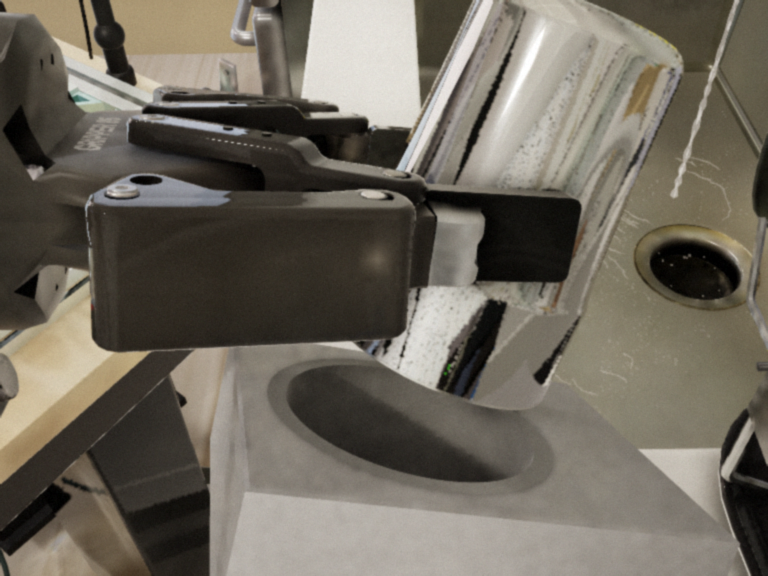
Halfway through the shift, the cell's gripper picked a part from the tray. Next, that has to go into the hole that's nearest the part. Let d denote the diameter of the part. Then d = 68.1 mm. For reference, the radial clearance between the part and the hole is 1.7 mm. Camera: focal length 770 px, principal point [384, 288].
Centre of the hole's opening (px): [410, 415]
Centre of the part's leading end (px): [435, 344]
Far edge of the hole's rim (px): [421, 376]
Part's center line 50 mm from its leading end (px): [508, 187]
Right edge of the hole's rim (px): [533, 450]
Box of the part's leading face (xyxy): [326, 289, 543, 411]
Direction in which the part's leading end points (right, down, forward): [-0.38, 0.88, 0.28]
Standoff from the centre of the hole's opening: 18.8 mm
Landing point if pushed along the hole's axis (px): [420, 403]
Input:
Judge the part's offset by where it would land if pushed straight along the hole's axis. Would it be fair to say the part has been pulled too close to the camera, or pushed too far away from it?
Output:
pushed
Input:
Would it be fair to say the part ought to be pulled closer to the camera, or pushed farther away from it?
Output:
pulled
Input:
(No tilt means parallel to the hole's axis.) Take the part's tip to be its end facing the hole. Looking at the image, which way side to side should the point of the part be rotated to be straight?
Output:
Right
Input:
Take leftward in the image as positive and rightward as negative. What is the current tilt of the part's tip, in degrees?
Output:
9°
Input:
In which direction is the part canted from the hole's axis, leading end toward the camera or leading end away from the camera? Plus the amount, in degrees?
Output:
Away, 3°
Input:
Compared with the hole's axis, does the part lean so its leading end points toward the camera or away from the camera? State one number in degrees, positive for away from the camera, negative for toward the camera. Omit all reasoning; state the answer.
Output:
3
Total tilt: 9°
